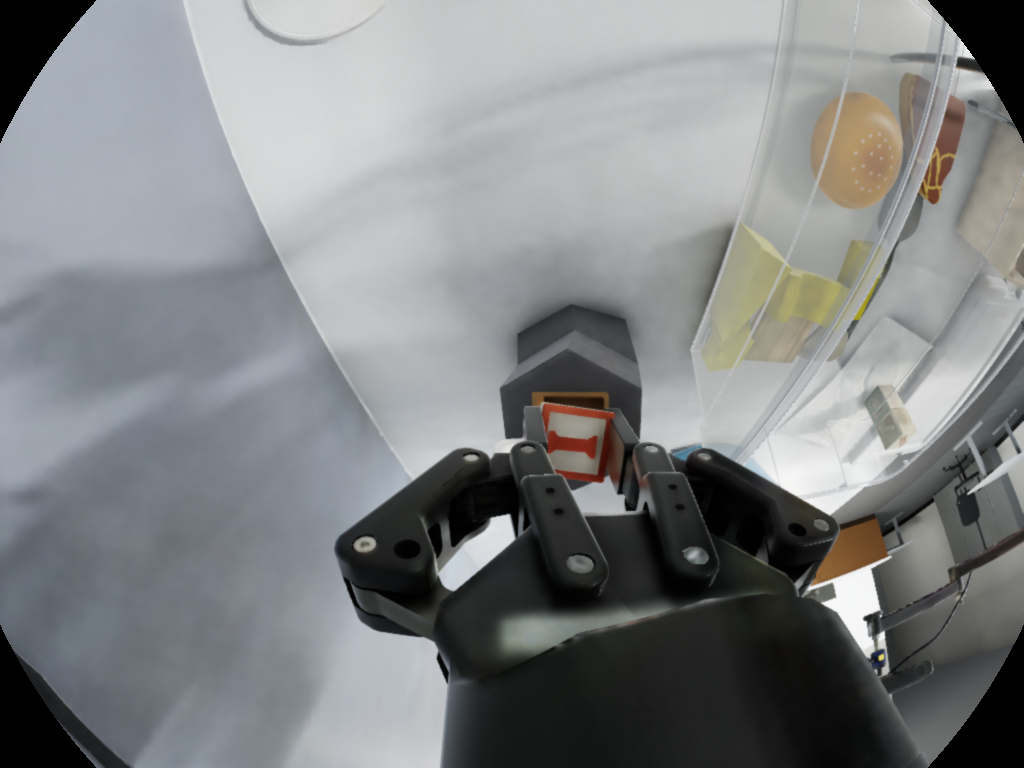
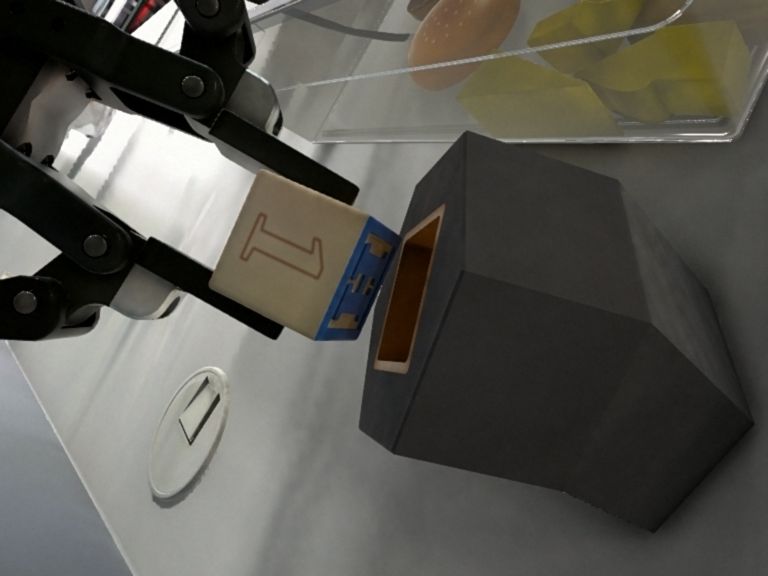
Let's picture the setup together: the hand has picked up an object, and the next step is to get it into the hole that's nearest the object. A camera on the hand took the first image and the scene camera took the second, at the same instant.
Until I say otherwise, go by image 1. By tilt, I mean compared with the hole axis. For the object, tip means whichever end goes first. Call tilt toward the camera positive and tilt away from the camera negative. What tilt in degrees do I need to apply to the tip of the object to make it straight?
+26.7°
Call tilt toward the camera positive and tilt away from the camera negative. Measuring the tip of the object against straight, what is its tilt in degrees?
-26.7°
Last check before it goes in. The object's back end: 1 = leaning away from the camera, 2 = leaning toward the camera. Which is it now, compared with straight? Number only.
2
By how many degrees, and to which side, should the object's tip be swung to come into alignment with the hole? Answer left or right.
6.7 degrees, right
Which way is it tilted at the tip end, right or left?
left
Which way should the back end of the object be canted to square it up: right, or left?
It should be canted left.
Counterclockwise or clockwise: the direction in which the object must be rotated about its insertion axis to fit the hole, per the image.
counterclockwise
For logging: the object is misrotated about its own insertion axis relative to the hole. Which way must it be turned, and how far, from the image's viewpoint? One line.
counterclockwise 10.3 degrees
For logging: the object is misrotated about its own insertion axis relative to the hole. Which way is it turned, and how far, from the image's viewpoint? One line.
clockwise 10.3 degrees
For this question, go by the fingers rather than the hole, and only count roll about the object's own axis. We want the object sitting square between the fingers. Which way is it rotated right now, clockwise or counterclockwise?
Right now it's rotated clockwise, by 7.1°.
